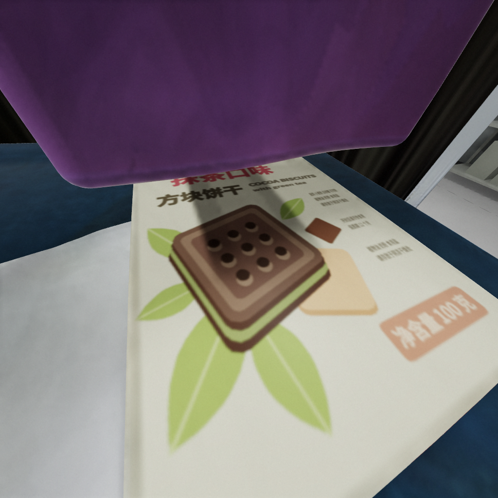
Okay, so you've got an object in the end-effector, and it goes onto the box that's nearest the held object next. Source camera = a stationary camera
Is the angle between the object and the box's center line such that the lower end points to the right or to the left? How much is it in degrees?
1.6° right
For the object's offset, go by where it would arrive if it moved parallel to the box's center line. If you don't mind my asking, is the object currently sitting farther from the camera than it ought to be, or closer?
farther
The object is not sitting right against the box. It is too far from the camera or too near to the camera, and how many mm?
Too far from the camera, by 2.0 mm.
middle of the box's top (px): [261, 205]
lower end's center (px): [230, 117]
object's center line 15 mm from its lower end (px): [228, 46]
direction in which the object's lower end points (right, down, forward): [-0.05, 0.68, 0.73]
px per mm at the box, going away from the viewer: 1.3
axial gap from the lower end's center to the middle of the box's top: 29.6 mm
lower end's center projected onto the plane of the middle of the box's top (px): [230, 200]
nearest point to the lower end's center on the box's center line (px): [273, 123]
